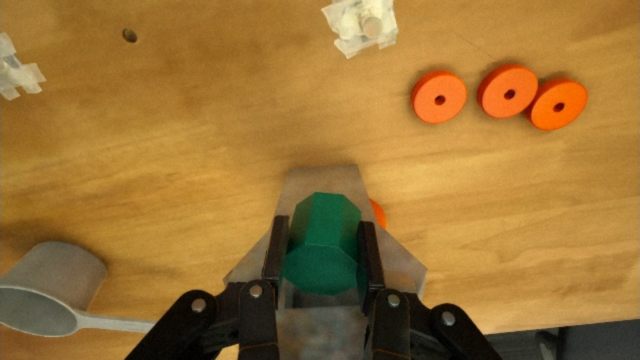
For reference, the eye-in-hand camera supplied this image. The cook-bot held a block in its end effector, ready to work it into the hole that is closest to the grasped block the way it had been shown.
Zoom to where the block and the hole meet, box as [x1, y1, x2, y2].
[240, 160, 410, 330]
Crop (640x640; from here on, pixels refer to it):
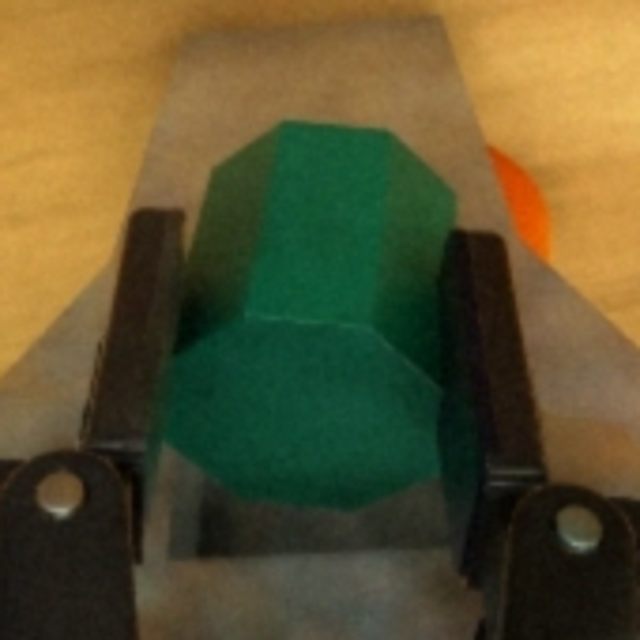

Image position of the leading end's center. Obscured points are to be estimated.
(312, 395)

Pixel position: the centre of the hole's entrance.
(312, 427)

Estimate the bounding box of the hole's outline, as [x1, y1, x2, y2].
[165, 316, 462, 560]

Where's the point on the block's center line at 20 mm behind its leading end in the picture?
(317, 303)

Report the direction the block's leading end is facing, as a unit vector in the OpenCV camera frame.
[-0.03, 0.80, 0.59]

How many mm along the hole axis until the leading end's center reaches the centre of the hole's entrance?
3.9 mm

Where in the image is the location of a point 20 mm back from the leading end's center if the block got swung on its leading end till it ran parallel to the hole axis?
(300, 303)

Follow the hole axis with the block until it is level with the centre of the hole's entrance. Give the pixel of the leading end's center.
(314, 411)

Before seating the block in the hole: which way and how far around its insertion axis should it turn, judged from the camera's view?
counterclockwise 6°

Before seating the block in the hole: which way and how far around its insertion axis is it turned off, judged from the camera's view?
clockwise 6°

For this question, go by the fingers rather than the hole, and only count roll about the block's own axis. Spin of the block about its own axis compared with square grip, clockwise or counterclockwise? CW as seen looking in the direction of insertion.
Clockwise

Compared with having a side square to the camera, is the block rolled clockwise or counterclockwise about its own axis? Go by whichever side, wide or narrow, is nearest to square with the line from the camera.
Clockwise

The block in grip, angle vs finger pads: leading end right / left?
Right

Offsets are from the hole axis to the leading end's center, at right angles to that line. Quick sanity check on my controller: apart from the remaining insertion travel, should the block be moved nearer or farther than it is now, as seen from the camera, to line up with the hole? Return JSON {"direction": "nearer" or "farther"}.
{"direction": "nearer"}

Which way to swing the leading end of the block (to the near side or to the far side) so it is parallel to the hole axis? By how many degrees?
1 deg to the near side
